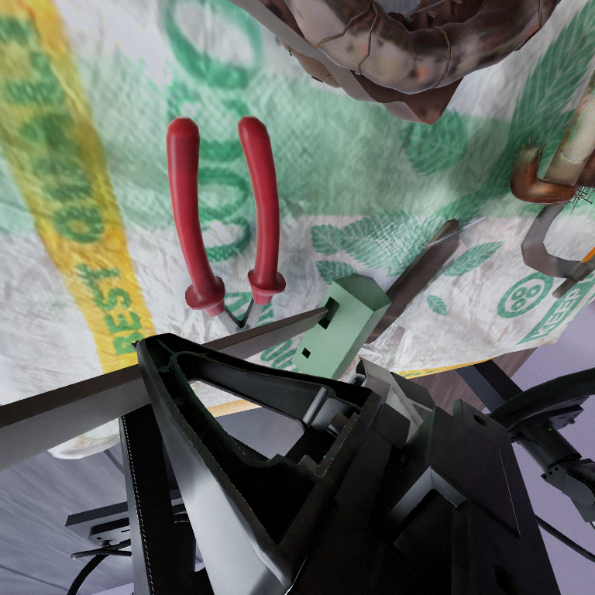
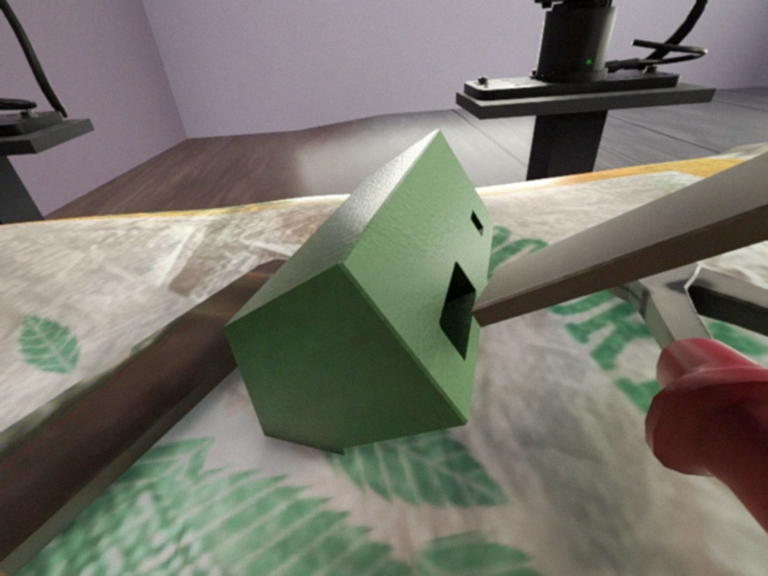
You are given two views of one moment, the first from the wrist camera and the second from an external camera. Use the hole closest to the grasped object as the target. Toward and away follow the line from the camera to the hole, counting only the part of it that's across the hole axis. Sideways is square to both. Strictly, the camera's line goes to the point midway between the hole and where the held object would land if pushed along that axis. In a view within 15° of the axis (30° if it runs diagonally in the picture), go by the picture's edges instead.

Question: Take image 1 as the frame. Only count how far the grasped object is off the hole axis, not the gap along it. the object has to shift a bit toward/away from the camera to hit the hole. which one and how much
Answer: toward, 5.7 mm
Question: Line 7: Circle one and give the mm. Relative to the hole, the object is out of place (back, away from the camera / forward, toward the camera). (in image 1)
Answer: Back, away from the camera, 5.7 mm
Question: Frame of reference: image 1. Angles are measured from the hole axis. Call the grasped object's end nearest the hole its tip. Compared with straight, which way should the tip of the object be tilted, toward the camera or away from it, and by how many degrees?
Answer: Toward the camera, 11°
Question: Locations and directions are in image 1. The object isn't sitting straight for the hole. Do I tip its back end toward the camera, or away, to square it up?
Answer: Away
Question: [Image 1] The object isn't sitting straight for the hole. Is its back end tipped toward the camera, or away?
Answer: Toward
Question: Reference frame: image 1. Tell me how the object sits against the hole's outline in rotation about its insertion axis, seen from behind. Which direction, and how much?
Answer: Clockwise, 9 degrees
